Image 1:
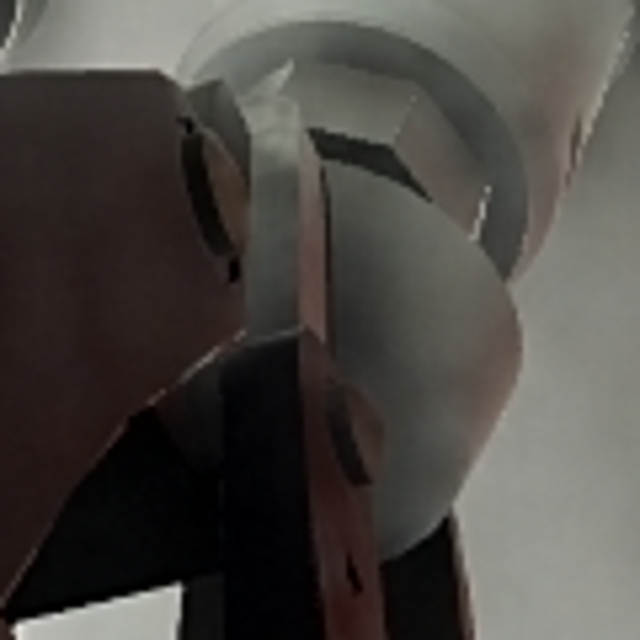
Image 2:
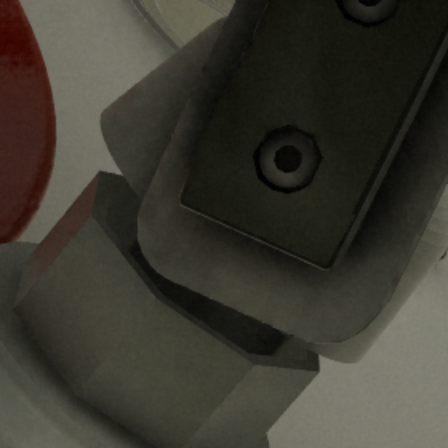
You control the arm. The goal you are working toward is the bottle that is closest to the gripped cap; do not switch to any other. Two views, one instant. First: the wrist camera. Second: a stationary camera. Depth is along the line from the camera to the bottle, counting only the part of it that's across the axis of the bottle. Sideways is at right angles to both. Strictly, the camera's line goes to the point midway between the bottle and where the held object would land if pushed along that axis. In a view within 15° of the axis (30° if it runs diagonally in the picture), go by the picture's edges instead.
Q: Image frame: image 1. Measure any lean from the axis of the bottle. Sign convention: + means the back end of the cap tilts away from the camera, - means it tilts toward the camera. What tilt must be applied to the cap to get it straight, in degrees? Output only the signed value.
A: -6
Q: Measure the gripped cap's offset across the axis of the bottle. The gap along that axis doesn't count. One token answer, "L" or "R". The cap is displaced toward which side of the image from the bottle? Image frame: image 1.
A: R
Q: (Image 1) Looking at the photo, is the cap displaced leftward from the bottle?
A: No
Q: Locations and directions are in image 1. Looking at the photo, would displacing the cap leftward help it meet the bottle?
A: Yes
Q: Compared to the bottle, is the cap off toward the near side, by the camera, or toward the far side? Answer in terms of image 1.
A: Toward the far side, 2.8 mm.
